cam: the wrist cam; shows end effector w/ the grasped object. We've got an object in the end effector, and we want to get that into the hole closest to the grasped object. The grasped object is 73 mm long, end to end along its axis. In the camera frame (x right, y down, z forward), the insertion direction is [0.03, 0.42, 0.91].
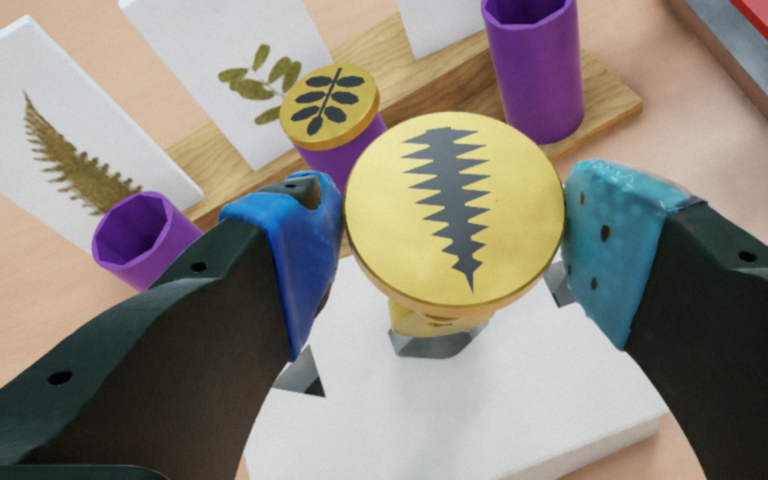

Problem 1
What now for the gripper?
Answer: It's lined up and straight, so guide it straight in.
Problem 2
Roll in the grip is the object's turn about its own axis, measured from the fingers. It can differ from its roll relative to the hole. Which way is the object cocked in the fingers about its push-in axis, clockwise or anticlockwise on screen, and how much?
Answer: anticlockwise, 8°
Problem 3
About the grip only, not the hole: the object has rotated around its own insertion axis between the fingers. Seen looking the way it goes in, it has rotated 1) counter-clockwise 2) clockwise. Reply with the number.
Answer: 1
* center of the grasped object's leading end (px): (439, 322)
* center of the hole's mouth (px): (438, 327)
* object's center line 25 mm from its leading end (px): (443, 292)
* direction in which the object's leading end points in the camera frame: [0.05, 0.42, 0.91]
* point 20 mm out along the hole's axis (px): (442, 304)
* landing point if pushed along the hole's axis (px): (438, 327)
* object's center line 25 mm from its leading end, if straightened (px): (444, 292)
